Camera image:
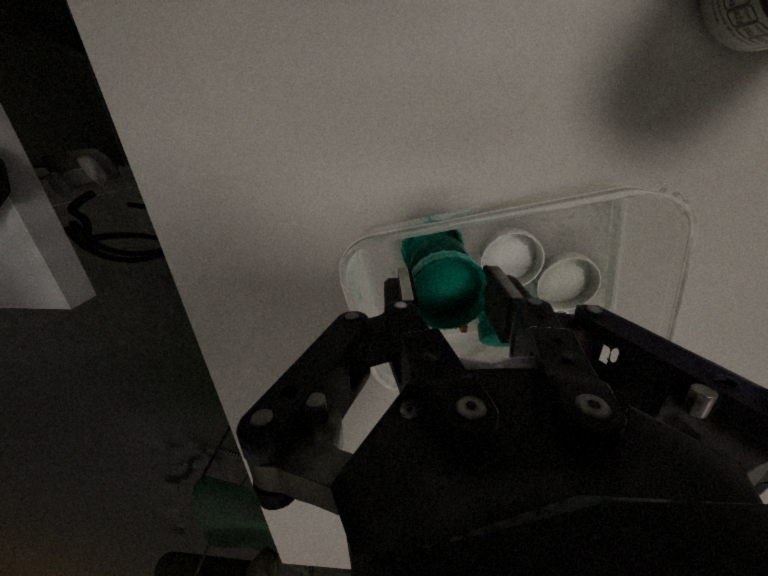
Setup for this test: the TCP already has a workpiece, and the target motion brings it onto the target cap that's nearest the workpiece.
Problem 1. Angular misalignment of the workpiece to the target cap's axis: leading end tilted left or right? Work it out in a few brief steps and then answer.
Leading end at (444, 284)
10 mm back along its center line: (447, 293)
If it were straight, that would be at (446, 294)
The difference has a component of 1.8 px right
At about 2.05 px/mm, that's 1.8 / 2.05 = 0.9 mm
Its rear end leans asin(0.9 / 10) = 5° that way, so its leading end points left
So: left

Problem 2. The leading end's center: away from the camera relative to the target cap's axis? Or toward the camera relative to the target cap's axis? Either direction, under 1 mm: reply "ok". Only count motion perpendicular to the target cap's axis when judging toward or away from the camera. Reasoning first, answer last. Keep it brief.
Leading end at (444, 284), target cap at (440, 269)
Gap along the axis ≈ 34.1 mm
Pushed straight on, it lands at (440, 259)
Its miss has a component of 10.6 px toward the camera
Scale that way ≈ 1.46 px/mm
Offset = 10.6 / 1.46 = 7.3 mm
So: toward

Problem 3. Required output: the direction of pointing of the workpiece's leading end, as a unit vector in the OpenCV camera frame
[0.00, -0.45, 0.89]

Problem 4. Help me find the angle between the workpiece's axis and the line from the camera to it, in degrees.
28

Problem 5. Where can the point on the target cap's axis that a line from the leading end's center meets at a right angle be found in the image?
(445, 296)

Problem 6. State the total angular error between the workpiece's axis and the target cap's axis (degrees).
5
